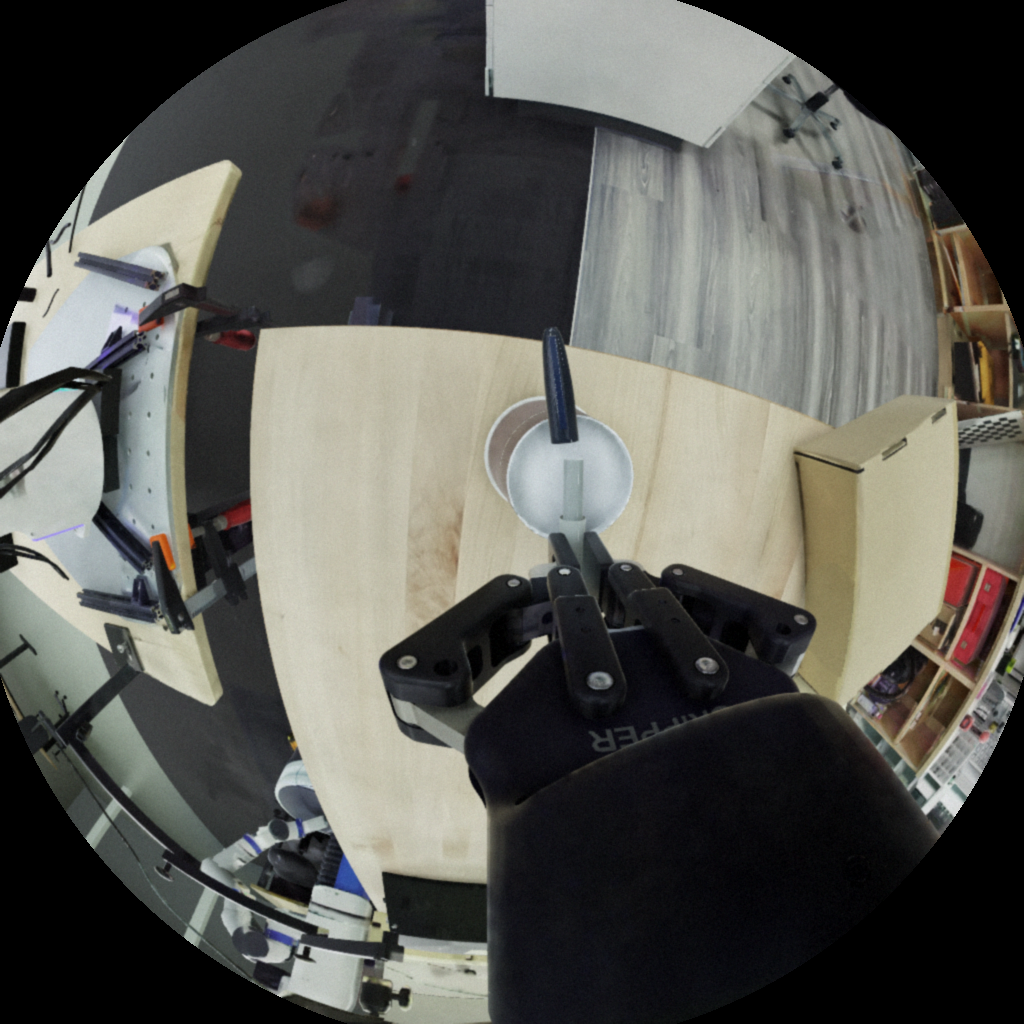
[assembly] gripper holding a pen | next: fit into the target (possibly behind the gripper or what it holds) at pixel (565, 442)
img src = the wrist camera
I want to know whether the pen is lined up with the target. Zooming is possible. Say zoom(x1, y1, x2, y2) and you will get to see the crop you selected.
zoom(510, 420, 610, 520)
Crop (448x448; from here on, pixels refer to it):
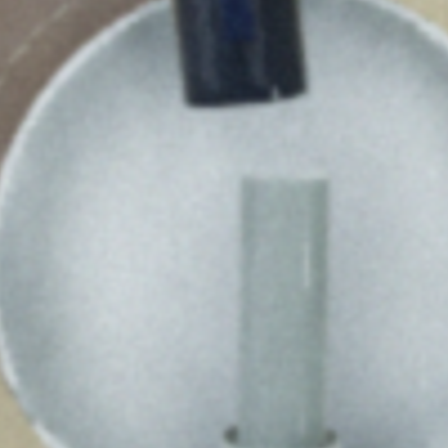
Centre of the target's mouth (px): (246, 99)
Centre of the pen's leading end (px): (285, 174)
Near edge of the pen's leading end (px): (286, 180)
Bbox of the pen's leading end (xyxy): [239, 169, 330, 180]
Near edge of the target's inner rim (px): (246, 104)
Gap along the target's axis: 7.7 mm
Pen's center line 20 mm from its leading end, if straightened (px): (303, 371)
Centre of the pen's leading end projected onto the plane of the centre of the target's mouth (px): (277, 97)
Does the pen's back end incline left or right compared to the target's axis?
Left
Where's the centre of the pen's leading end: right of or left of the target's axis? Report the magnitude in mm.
Right, 3.0 mm
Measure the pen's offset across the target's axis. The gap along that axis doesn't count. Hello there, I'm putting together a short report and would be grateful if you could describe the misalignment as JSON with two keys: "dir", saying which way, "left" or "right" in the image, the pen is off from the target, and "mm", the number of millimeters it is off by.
{"dir": "right", "mm": 3.0}
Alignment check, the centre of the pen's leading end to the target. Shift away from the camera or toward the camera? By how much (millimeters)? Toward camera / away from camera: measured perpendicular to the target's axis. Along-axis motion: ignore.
Unclear from this view: probably between 9.0 mm toward and 12.0 mm away. A closer look or another angle would help.
